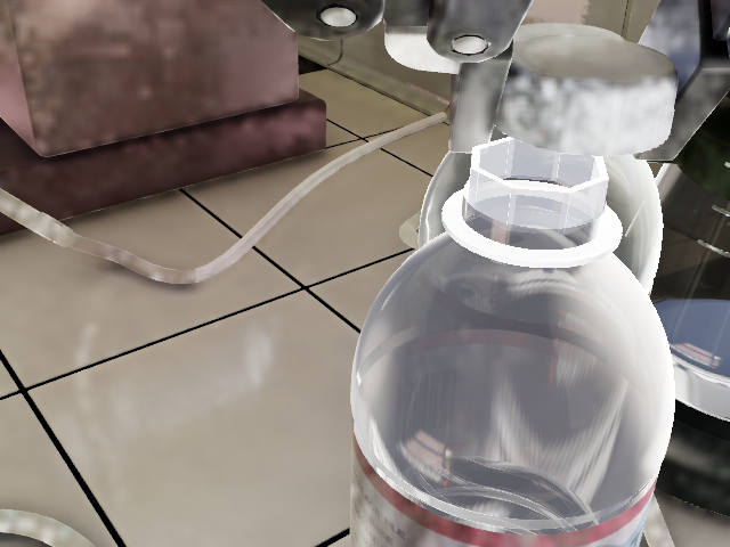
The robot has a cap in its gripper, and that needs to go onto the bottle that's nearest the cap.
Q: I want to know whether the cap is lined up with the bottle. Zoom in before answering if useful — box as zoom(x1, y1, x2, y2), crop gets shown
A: zoom(380, 0, 730, 350)
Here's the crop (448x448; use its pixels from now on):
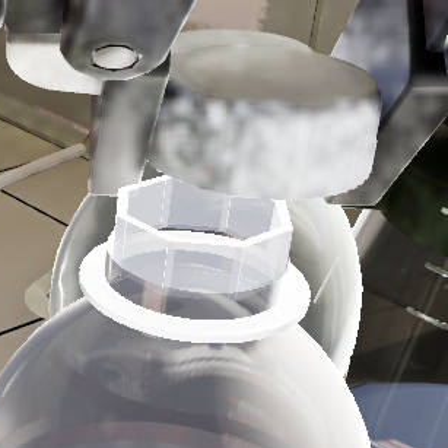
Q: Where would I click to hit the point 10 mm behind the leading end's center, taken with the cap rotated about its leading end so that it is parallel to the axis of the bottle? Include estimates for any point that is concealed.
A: [264, 83]
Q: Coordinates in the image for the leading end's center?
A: [253, 157]
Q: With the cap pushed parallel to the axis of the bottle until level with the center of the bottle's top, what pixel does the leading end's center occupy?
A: [245, 205]
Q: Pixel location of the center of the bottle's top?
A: [202, 207]
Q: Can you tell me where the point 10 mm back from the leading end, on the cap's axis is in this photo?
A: [264, 83]
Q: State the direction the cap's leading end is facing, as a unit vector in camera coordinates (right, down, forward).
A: [-0.02, 0.86, 0.51]
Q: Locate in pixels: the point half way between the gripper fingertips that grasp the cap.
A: [229, 138]
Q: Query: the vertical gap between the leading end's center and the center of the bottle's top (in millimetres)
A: 6.9 mm
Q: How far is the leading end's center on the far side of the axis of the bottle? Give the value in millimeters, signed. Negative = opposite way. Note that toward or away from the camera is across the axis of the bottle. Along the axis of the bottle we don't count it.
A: 2.6
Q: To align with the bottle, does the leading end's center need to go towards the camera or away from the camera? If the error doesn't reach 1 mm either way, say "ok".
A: Towards
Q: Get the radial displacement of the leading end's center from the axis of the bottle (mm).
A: 6.2 mm
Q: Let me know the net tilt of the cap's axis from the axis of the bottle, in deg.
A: 0°
